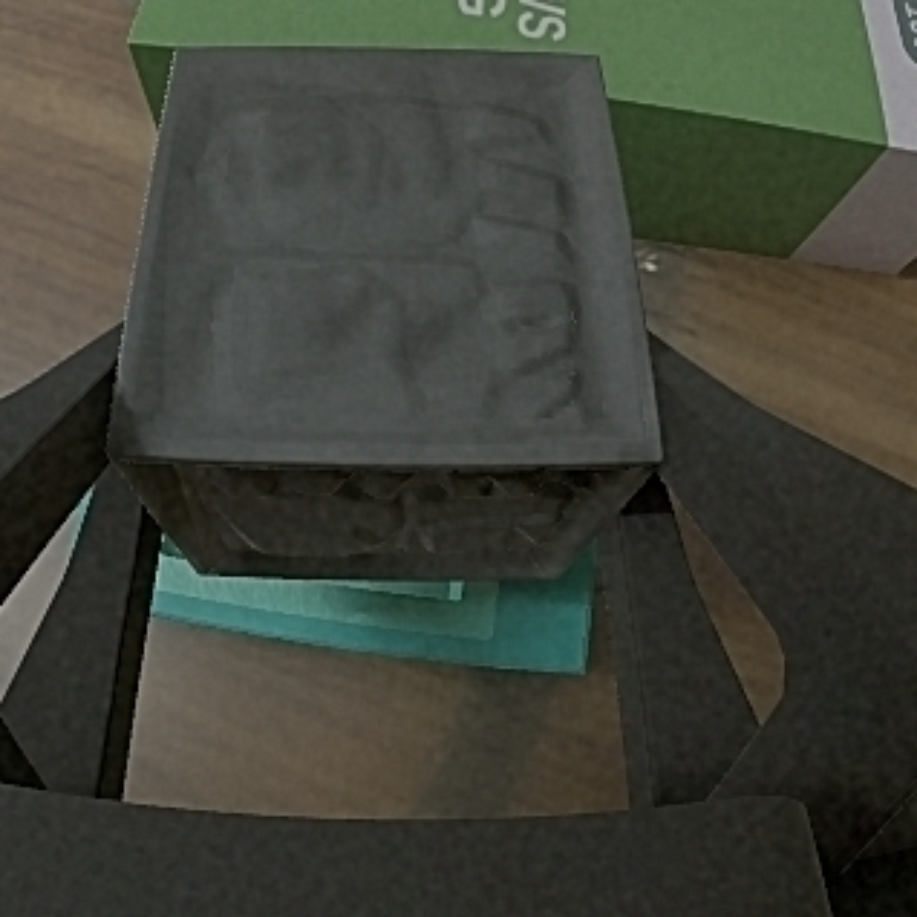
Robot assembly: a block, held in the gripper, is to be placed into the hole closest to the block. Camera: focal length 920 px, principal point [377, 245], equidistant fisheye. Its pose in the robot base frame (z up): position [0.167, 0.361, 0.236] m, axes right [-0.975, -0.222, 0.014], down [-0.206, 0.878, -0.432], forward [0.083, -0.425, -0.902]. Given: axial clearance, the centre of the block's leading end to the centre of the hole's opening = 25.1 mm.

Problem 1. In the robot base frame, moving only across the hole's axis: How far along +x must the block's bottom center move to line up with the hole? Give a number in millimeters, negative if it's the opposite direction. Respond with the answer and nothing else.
9
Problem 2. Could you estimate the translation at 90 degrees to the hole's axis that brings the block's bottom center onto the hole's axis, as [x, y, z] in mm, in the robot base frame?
[8.9, -0.8, 0.0]
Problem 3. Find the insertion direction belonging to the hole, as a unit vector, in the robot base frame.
[0.00, 0.00, -1.00]
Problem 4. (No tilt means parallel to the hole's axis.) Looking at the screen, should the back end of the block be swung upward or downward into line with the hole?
downward
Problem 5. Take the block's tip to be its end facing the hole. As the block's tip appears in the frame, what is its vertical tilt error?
Tip tilted down
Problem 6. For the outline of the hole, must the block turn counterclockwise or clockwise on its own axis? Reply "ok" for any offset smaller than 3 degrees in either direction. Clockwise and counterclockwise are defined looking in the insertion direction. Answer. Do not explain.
clockwise
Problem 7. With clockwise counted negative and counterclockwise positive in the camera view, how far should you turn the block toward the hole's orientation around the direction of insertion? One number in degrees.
-7°
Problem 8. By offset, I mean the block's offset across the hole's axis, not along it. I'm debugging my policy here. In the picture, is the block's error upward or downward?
Downward
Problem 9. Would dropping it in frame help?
No
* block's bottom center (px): [379, 415]
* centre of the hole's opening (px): [331, 435]
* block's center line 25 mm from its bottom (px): [382, 344]
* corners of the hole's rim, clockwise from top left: [216, 282], [491, 319], [460, 601], [160, 554]
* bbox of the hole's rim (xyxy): [160, 282, 491, 601]
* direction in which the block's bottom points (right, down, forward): [-0.01, 0.54, 0.84]
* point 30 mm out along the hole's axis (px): [324, 389]
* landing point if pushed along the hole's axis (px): [377, 450]
